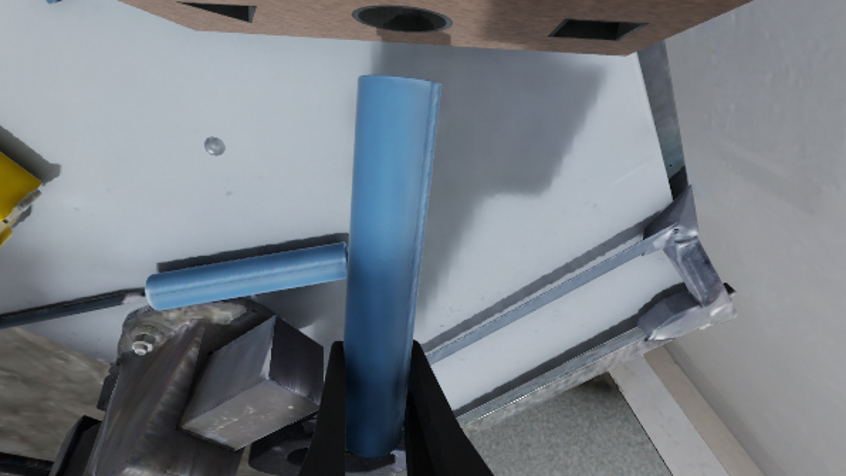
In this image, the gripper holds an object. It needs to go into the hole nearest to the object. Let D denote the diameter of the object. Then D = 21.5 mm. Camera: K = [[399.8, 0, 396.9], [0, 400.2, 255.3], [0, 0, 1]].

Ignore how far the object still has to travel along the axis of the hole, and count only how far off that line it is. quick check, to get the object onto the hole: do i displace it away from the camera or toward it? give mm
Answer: away from the camera, 3 mm

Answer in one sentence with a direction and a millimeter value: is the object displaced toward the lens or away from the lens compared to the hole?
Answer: It is displaced 3 mm toward the lens.
